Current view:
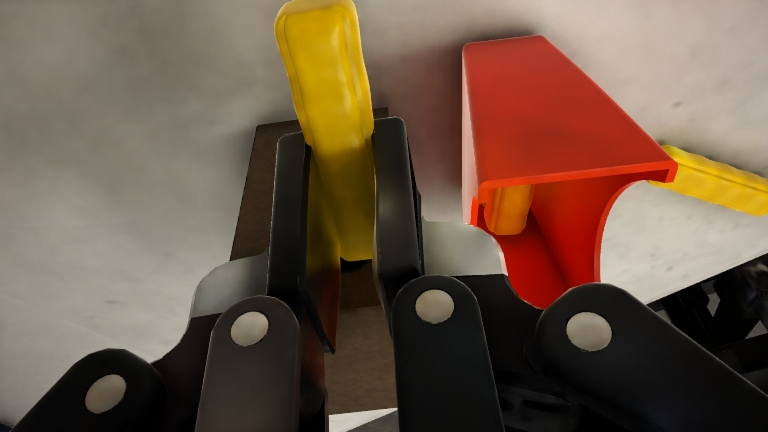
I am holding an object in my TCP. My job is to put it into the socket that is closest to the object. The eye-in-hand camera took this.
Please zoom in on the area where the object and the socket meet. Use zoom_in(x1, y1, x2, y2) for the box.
zoom_in(210, 10, 560, 360)
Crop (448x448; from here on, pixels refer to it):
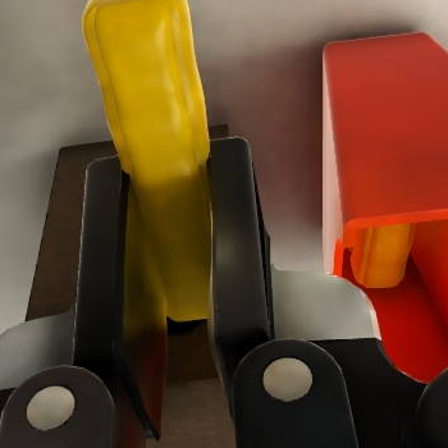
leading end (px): (199, 302)
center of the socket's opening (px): (168, 308)
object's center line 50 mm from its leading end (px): (134, 14)
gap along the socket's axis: 5 mm
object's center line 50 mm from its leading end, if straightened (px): (135, 27)
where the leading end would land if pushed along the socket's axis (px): (203, 321)
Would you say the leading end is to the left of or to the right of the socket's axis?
right
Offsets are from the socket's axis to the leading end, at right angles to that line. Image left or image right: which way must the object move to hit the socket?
Image left
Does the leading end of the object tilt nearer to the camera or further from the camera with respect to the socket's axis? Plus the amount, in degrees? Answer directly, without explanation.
nearer, 5°
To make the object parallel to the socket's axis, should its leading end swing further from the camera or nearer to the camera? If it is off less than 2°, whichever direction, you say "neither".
further
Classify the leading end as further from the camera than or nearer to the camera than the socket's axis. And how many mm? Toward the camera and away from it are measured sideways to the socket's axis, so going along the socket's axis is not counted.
nearer, 5 mm
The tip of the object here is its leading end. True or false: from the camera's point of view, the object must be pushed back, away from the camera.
True
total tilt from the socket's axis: 5°
